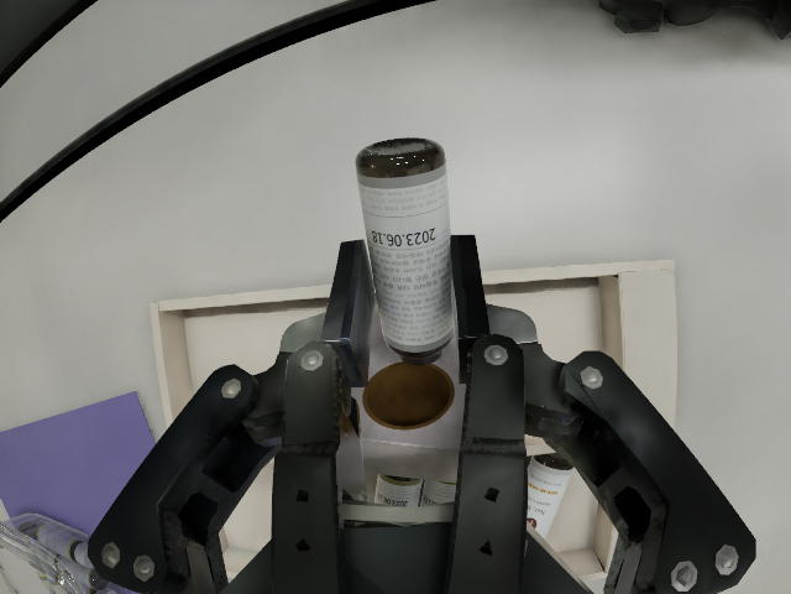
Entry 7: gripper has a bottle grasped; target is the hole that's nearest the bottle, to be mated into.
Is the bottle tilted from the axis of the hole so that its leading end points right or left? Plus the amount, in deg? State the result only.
left, 1 degree

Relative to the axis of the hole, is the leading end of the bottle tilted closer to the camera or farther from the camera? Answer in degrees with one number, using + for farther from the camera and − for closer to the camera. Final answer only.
0

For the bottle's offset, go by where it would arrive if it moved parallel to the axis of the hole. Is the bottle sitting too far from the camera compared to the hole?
Yes

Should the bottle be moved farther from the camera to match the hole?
No

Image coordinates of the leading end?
[420, 349]

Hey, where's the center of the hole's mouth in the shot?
[408, 392]

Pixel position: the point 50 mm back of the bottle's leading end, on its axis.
[406, 212]

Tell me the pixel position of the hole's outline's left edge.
[366, 398]

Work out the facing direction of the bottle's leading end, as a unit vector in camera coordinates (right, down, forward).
[0.11, 0.82, 0.57]

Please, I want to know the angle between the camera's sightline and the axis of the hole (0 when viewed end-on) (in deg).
42 degrees

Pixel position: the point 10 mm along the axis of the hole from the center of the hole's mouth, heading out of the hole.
[404, 372]

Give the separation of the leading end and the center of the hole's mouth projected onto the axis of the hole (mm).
12 mm

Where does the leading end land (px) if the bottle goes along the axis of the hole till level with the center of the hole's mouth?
[423, 373]
